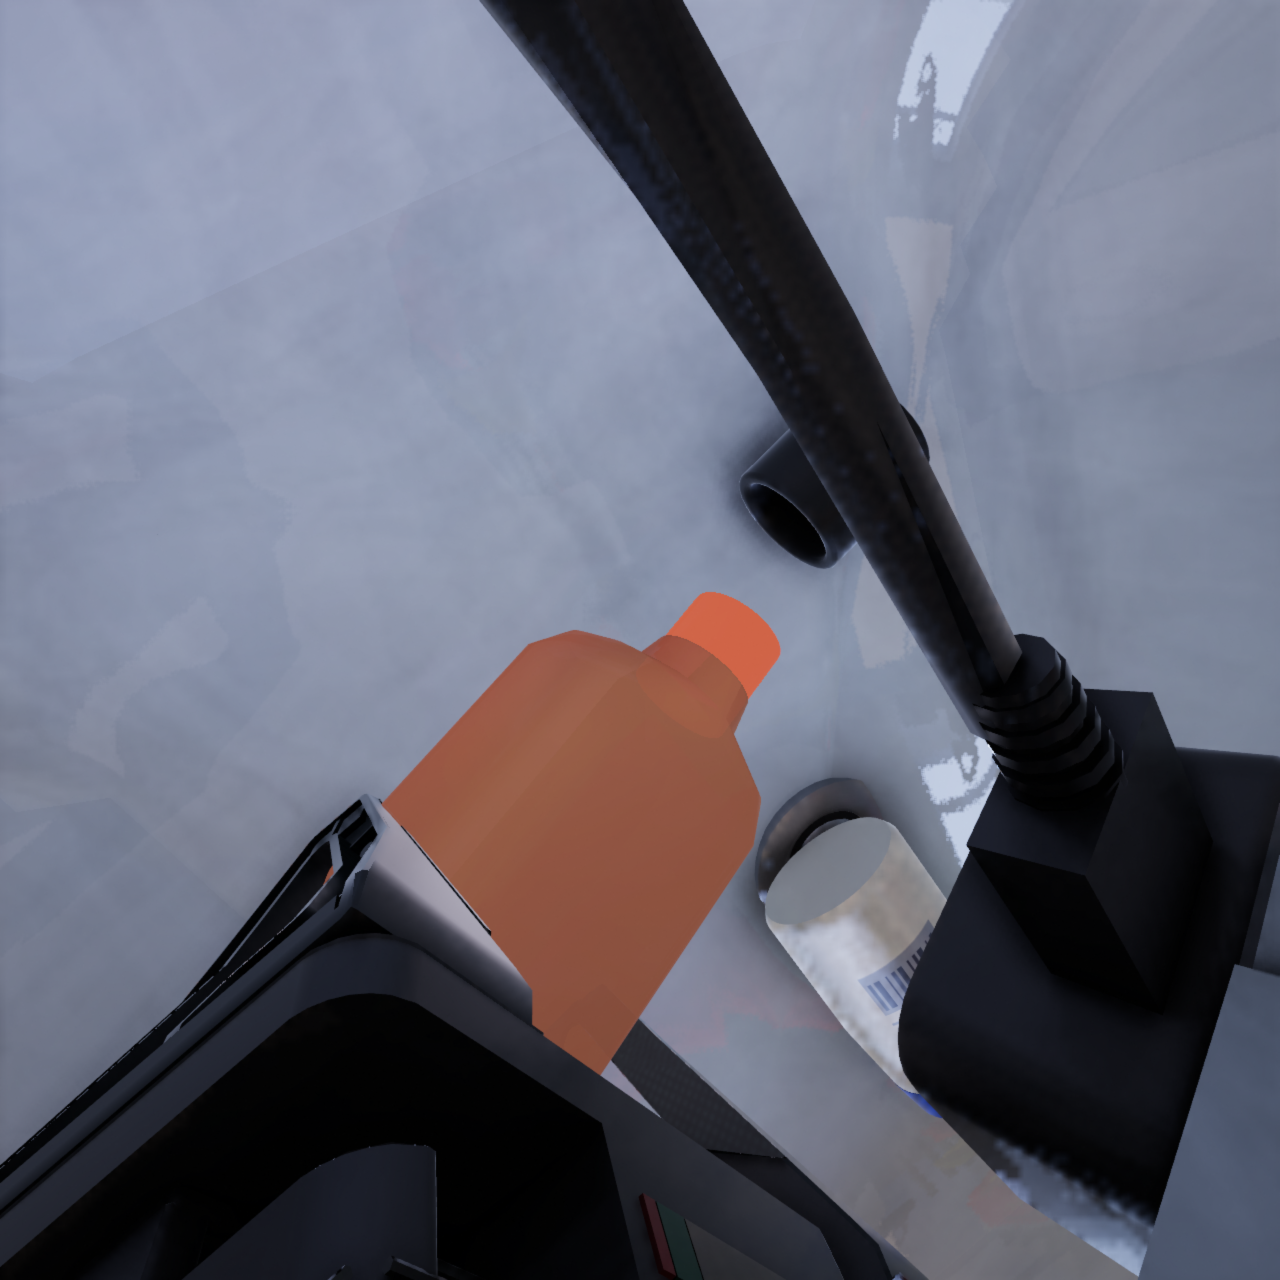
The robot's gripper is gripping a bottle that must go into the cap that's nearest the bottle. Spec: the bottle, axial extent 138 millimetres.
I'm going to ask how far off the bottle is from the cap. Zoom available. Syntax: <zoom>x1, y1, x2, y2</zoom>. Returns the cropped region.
<zoom>400, 270, 1000, 870</zoom>
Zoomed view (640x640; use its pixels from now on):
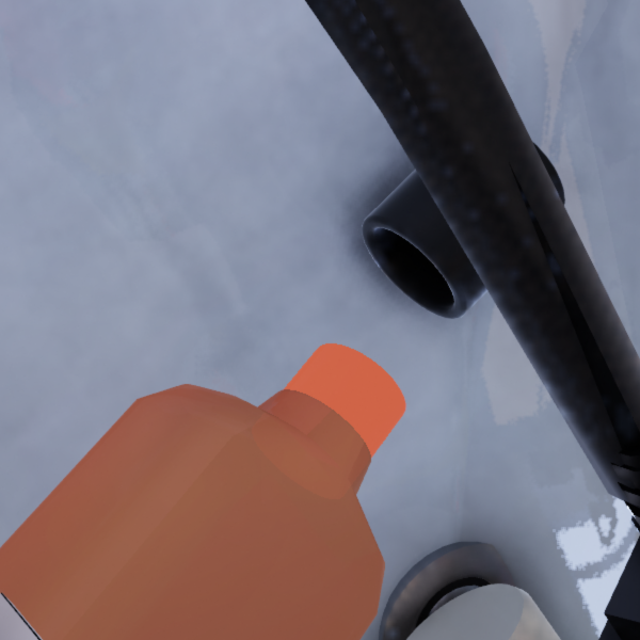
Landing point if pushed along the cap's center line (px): x=446, y=293

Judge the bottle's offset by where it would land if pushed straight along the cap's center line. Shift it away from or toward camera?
Away

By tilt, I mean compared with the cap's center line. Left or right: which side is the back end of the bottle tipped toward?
Right

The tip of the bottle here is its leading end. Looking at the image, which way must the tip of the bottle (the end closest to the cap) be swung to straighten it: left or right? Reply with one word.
right
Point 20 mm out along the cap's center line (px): x=347, y=333

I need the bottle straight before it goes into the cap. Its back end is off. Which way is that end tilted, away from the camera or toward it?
Toward the camera.

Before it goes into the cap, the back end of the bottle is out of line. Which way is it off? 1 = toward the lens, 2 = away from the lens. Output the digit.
1
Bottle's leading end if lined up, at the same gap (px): x=325, y=355
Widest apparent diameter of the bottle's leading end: 108 px
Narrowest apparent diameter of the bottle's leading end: 48 px
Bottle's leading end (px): x=359, y=381
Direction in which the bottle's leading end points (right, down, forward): [0.60, -0.72, 0.35]
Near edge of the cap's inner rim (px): x=423, y=255
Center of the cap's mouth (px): x=409, y=271
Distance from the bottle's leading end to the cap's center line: 11 mm
